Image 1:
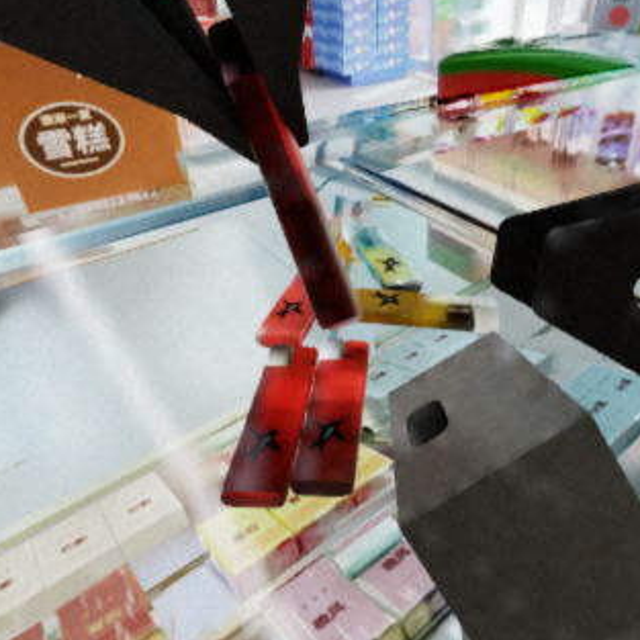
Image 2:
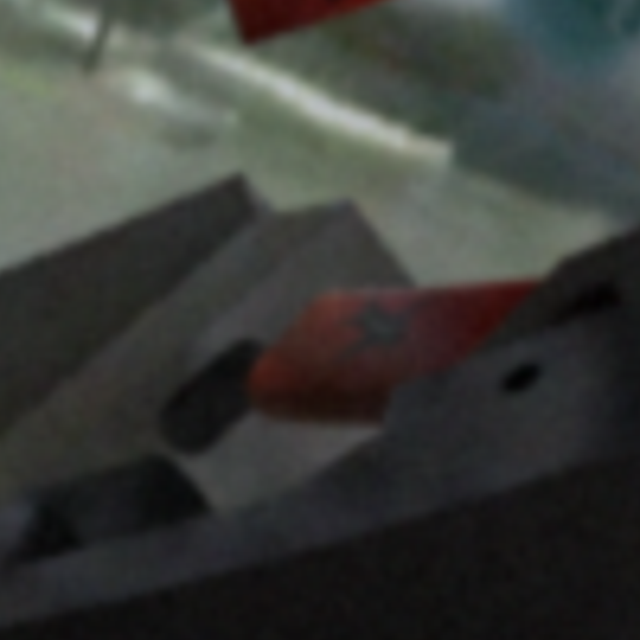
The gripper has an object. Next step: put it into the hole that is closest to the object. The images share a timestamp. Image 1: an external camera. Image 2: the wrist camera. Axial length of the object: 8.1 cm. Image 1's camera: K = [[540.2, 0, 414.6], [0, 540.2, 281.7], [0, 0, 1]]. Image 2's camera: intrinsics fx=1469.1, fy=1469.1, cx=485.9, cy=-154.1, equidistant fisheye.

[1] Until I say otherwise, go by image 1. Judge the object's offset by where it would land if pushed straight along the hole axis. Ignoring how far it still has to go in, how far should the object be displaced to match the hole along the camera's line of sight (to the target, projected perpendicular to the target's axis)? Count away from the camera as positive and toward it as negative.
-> -5.4 mm

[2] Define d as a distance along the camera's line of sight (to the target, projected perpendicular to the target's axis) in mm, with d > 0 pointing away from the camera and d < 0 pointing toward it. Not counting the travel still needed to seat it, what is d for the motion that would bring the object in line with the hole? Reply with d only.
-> -5.4

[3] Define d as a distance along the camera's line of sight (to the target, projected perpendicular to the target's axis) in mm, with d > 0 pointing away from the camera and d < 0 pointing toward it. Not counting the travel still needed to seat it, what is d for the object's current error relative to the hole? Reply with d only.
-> 5.4

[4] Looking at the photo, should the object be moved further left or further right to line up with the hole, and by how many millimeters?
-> Further right, 4.9 mm

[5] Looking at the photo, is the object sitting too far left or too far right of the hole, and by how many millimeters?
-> Too far left, 4.9 mm

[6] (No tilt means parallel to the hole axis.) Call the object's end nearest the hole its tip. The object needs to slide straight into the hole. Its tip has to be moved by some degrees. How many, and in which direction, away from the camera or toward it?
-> 11 degrees, away from the camera.

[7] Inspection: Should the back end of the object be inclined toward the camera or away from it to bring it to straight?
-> The back end should be inclined 11° toward the camera.

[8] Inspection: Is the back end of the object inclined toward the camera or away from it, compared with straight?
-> The back end is inclined 11° away from the camera.

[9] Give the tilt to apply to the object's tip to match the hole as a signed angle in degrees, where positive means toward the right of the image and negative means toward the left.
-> +10°

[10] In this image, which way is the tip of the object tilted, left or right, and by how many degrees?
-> Left, 10 degrees
